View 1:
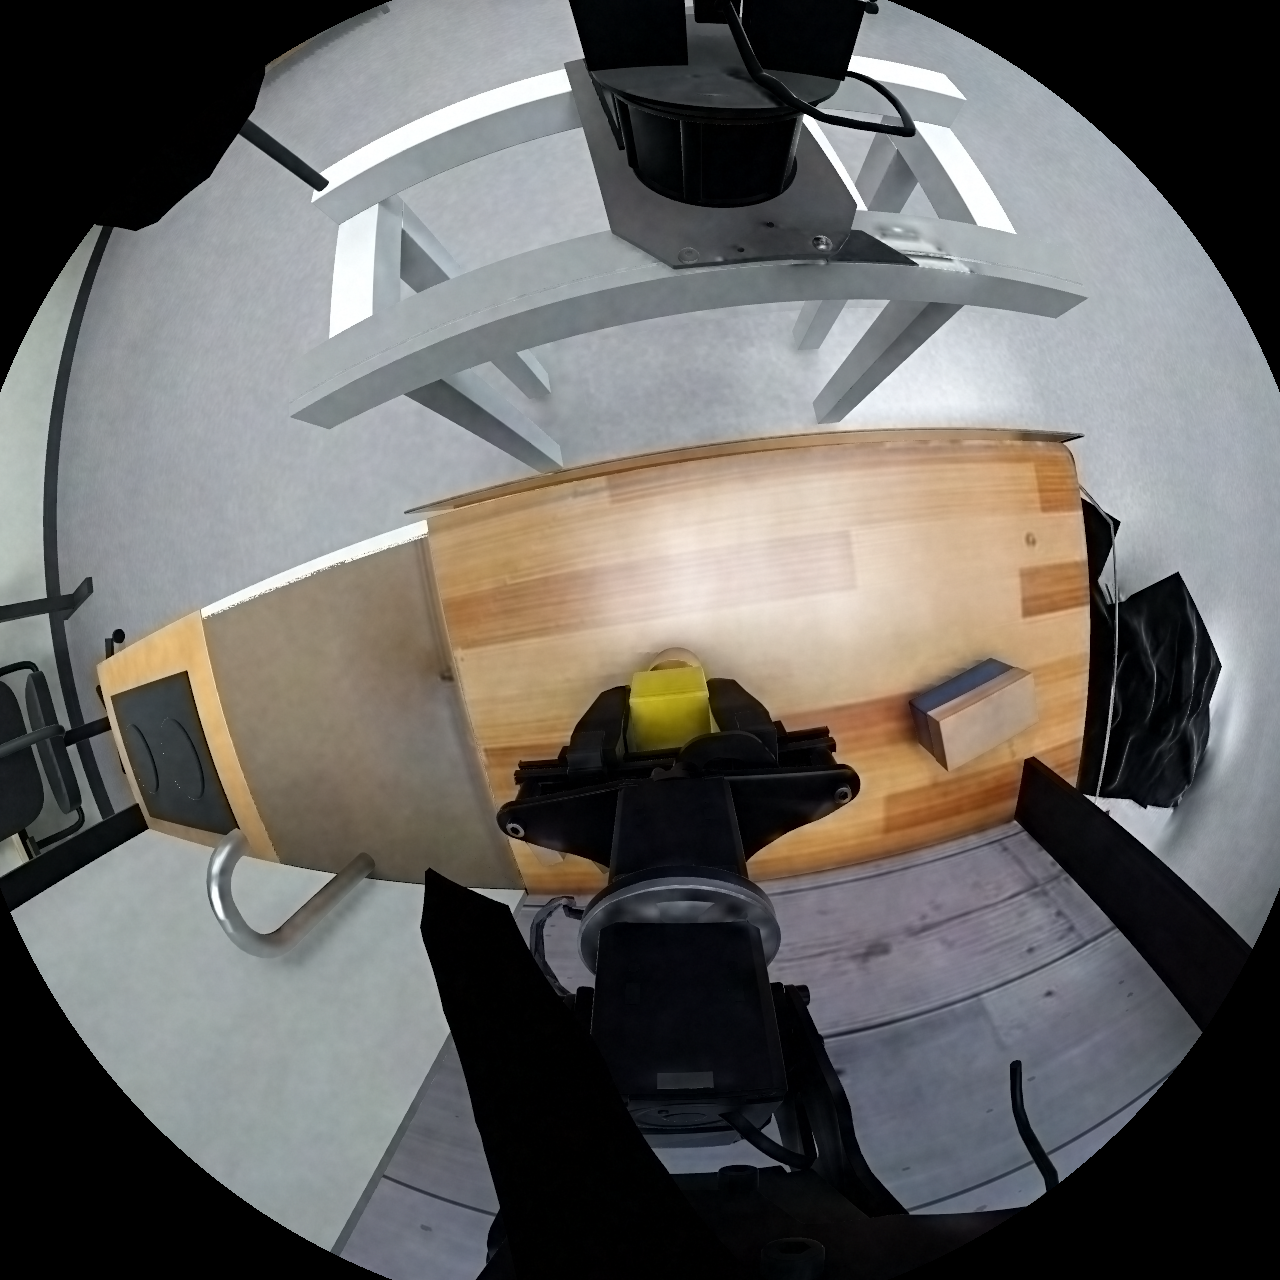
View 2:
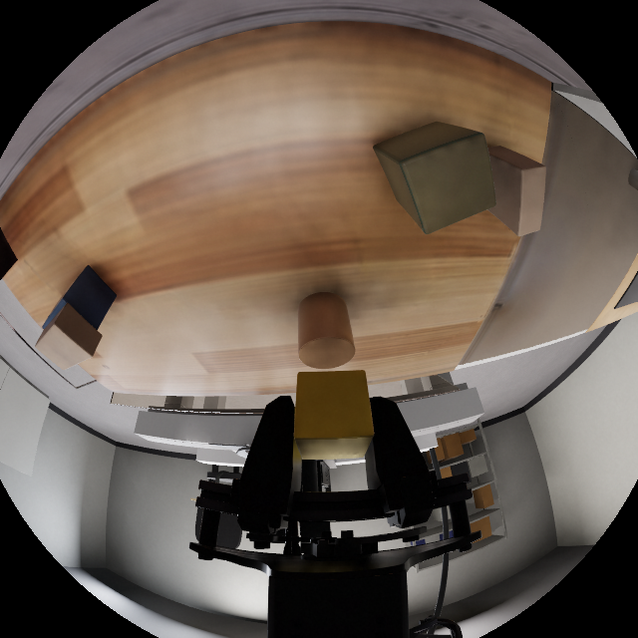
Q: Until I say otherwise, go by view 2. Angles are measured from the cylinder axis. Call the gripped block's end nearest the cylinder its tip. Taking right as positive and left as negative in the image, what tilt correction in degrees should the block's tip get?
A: -3°

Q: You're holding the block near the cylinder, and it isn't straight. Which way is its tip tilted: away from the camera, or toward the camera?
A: away
